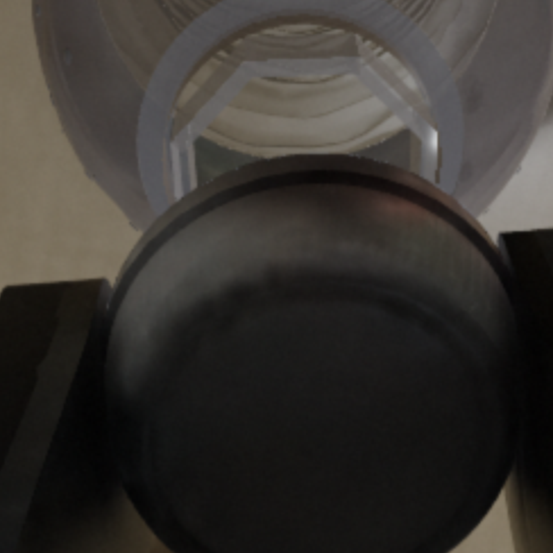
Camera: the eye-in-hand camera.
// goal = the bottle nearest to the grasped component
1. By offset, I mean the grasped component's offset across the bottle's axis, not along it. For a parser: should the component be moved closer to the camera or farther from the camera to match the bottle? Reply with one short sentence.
It should be moved closer to the camera.
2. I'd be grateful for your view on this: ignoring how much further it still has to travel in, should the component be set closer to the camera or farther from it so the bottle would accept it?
closer
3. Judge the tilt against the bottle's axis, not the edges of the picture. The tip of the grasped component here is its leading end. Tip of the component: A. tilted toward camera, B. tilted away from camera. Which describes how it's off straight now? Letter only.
B
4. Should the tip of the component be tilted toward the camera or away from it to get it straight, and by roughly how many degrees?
Toward the camera, 2°
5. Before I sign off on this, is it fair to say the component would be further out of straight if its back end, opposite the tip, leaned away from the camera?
No
